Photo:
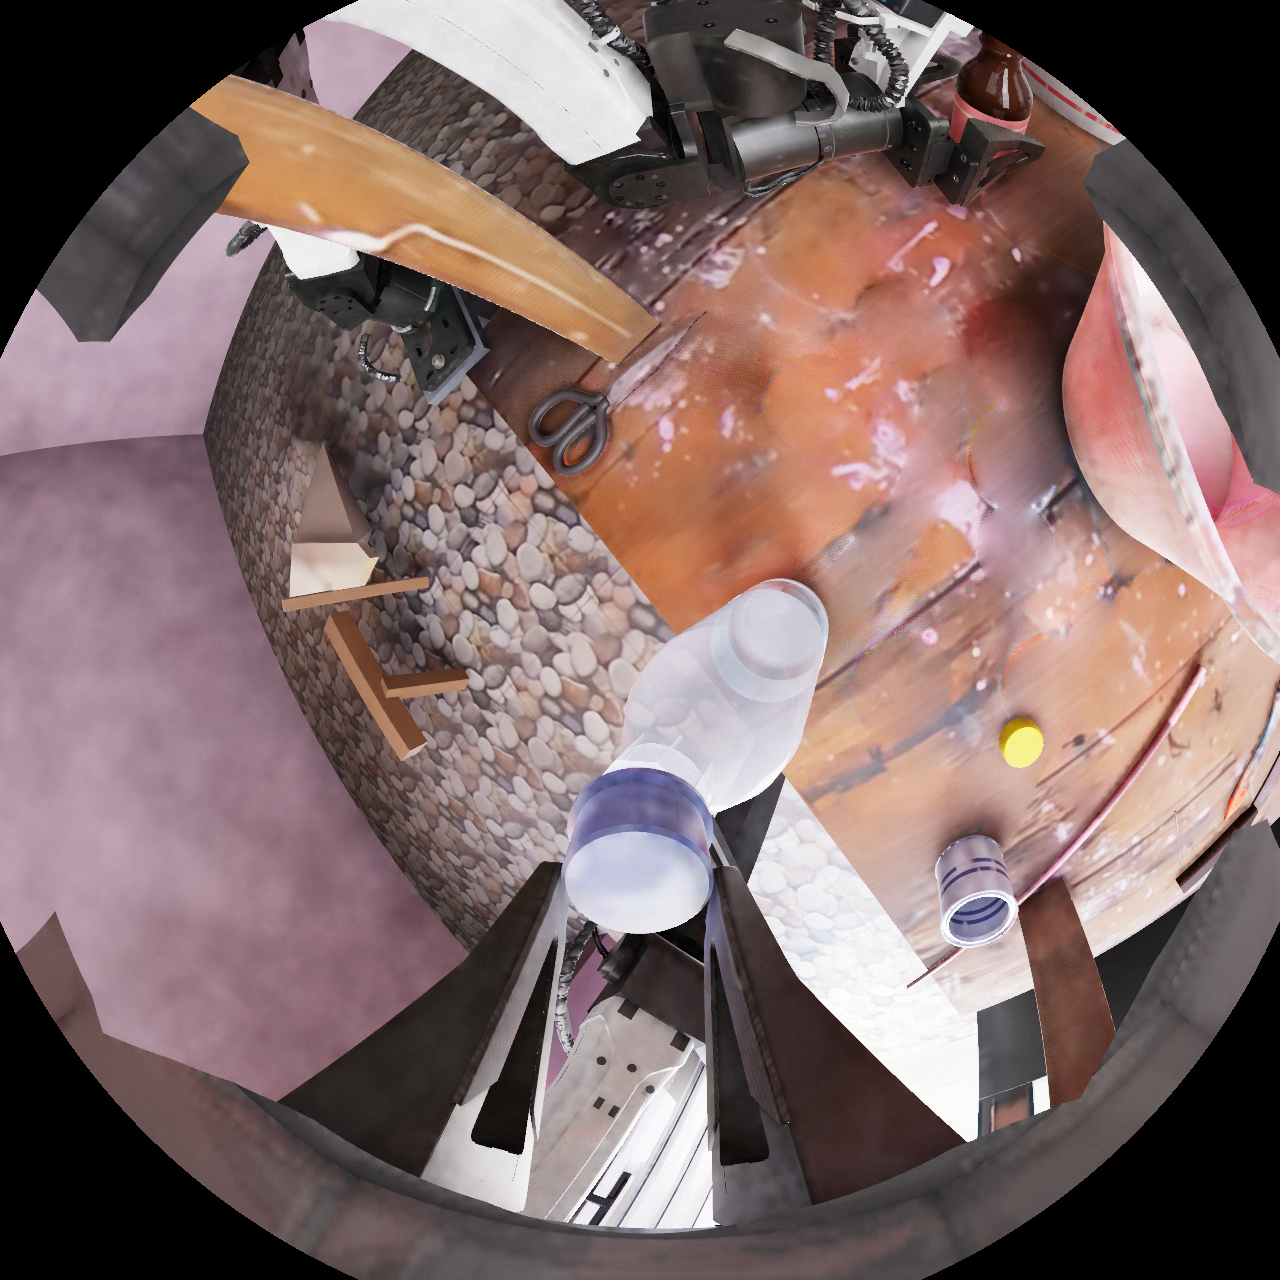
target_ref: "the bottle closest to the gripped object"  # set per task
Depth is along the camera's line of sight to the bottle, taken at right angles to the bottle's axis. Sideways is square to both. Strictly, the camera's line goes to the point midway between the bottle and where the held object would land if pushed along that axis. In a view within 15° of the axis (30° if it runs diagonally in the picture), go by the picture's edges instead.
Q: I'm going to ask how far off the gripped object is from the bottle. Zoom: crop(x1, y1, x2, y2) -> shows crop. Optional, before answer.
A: crop(480, 700, 750, 970)
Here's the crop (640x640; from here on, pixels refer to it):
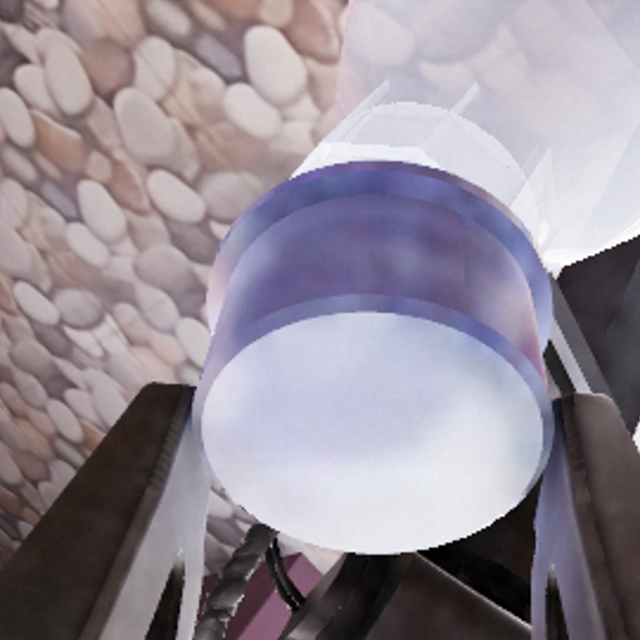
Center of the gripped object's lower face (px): [379, 306]
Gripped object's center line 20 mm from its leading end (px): [371, 444]
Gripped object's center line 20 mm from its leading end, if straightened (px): [279, 431]
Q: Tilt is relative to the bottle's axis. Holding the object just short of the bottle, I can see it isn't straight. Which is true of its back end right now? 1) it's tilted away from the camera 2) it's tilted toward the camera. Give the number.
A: 2
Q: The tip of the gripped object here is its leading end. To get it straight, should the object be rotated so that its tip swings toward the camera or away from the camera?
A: Toward the camera
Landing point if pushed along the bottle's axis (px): [410, 267]
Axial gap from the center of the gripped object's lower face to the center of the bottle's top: 7 mm
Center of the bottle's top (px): [388, 255]
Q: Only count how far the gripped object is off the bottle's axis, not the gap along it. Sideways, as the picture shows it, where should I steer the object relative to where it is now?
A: Further left
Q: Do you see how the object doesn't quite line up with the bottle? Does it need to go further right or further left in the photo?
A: It needs to go further left.
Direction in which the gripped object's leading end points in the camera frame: [0.03, -0.23, 0.97]
